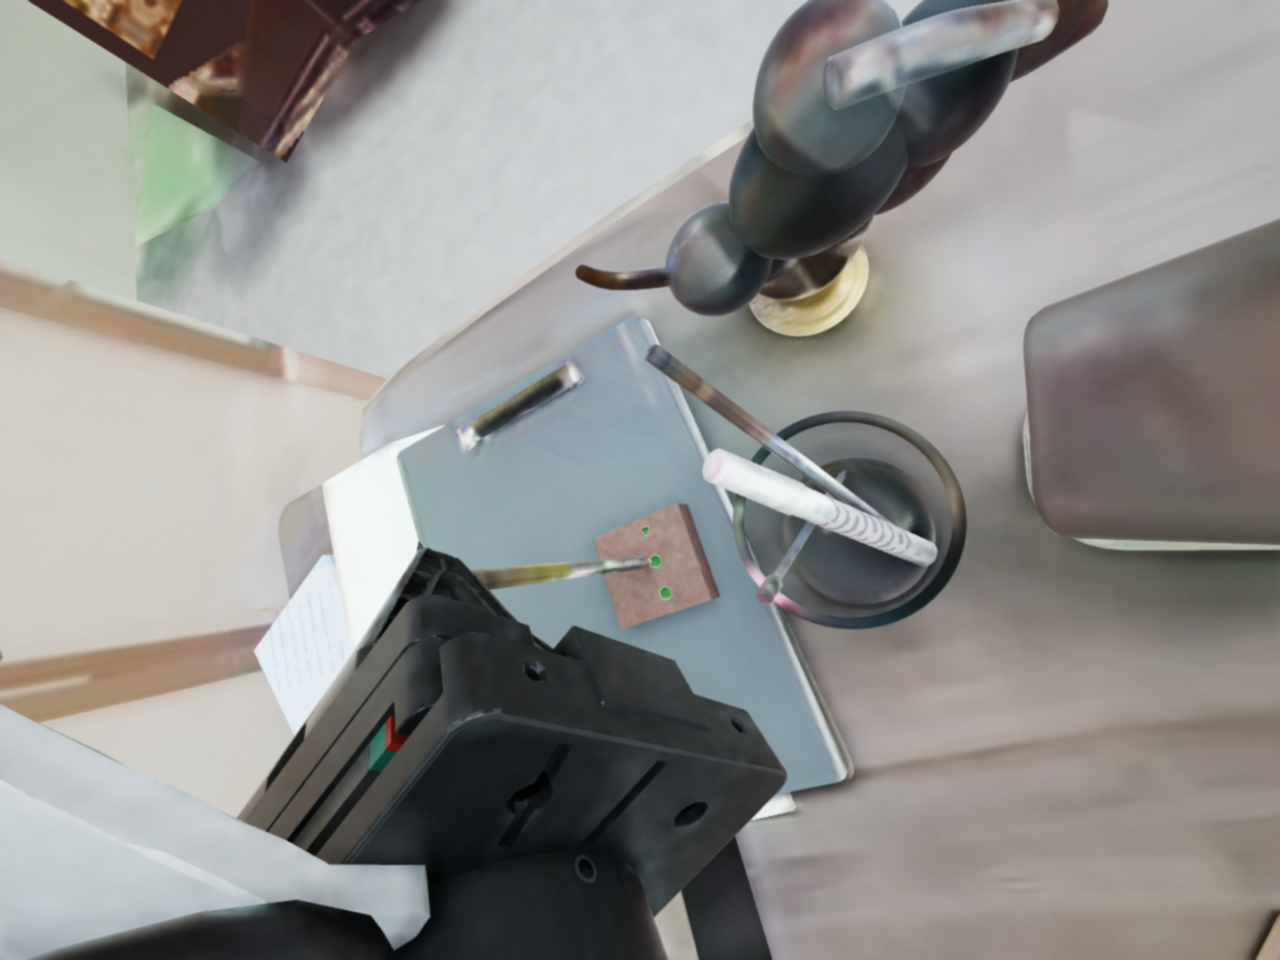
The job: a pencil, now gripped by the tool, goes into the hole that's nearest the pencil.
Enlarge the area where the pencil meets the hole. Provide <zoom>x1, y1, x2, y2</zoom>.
<zoom>600, 530, 700, 630</zoom>
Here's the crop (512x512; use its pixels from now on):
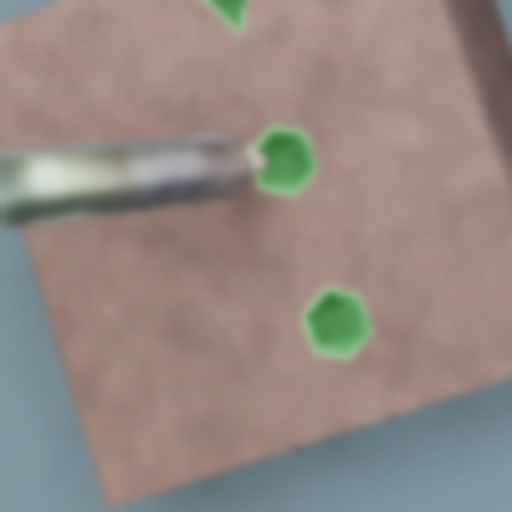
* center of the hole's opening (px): [283, 160]
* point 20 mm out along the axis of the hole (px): [215, 169]
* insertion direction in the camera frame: [0.40, 0.09, 0.91]
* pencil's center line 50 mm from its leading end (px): [79, 181]
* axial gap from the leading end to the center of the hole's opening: 8 mm

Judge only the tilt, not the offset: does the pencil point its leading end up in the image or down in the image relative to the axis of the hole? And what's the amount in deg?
0°

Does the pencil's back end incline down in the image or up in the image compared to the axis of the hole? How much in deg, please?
0°
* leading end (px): [271, 160]

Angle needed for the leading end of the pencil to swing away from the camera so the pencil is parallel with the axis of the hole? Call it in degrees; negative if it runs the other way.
0
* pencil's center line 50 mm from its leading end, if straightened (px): [77, 185]
